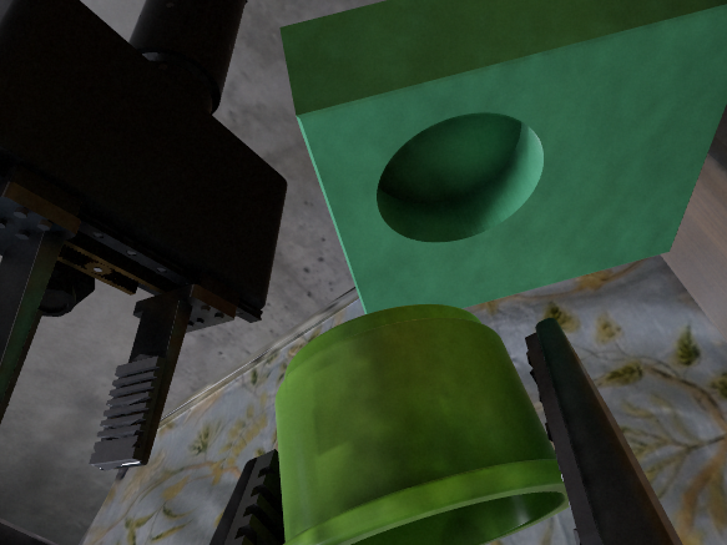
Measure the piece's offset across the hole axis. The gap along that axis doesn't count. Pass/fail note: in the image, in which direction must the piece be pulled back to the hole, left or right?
Right
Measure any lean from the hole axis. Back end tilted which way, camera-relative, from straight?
Away from the camera.
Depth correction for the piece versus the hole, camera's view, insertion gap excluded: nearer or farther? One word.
farther
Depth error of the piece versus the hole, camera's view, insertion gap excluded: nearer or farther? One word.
nearer
